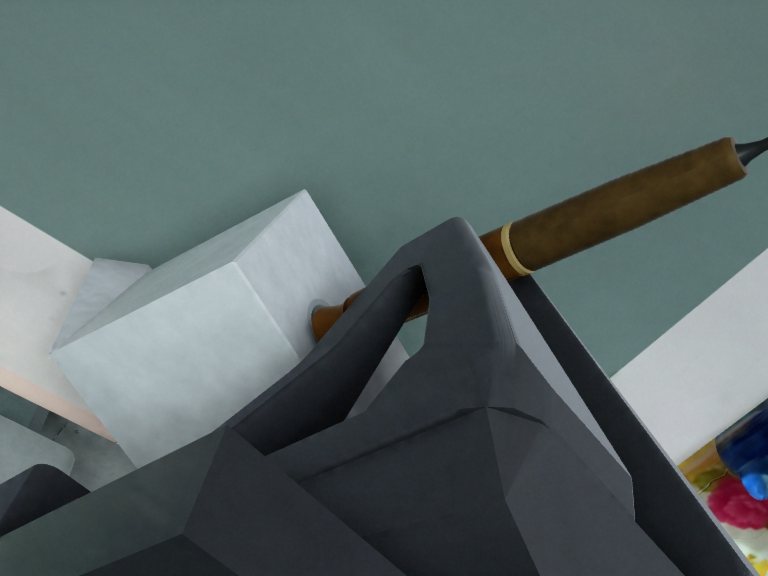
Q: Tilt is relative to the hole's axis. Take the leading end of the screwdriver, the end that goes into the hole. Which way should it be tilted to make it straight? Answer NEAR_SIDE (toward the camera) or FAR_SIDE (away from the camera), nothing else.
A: NEAR_SIDE
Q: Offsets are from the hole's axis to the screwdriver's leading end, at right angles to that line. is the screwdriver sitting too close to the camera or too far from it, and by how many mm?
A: too close to the camera, 8 mm
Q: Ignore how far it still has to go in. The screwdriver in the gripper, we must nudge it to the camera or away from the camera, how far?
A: Away from the camera, 8 mm.
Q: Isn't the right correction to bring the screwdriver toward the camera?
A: No
